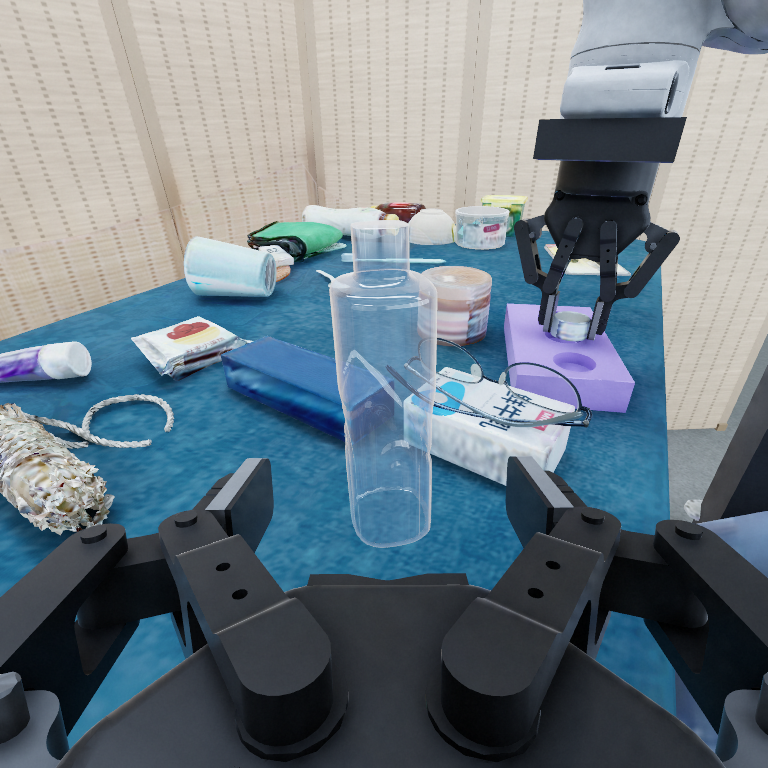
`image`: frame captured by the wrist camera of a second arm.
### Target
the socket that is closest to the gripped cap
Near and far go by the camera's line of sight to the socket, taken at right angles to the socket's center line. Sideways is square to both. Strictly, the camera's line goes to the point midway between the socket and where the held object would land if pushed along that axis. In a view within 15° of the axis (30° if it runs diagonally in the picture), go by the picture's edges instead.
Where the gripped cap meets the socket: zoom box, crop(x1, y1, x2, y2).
crop(510, 270, 610, 370)
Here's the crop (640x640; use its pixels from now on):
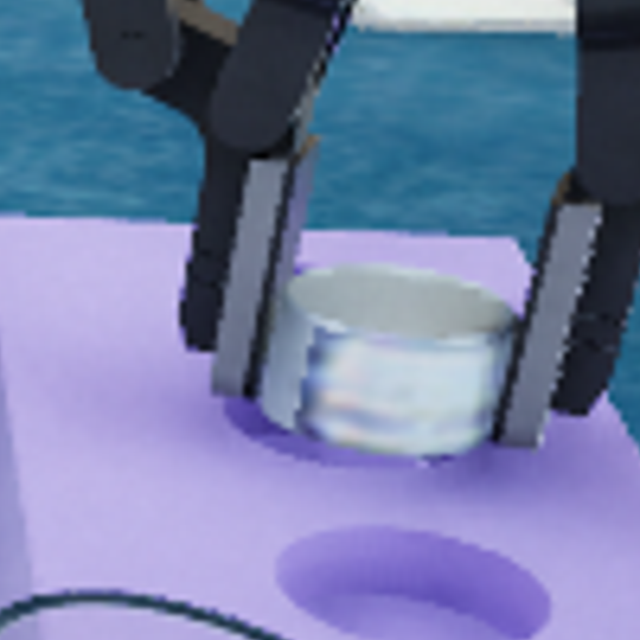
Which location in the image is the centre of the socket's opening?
(345, 418)
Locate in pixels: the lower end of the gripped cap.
(374, 412)
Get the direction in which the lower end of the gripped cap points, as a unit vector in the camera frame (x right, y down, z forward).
[0.00, 0.88, 0.48]
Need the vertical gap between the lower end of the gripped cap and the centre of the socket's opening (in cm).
0.36 cm
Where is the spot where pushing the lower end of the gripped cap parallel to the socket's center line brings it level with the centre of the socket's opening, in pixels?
(370, 434)
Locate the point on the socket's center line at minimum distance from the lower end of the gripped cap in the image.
(349, 397)
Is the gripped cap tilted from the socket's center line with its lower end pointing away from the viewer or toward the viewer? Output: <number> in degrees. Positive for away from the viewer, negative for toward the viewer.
-2
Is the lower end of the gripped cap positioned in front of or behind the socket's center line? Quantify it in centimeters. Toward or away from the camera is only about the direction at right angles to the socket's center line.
Hard to tell from this view: somewhere between 1.20 cm in front and 0.10 cm in front. A closer look or another angle would help.
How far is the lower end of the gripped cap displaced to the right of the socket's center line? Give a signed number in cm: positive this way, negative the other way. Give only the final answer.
0.40
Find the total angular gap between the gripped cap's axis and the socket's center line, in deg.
2°
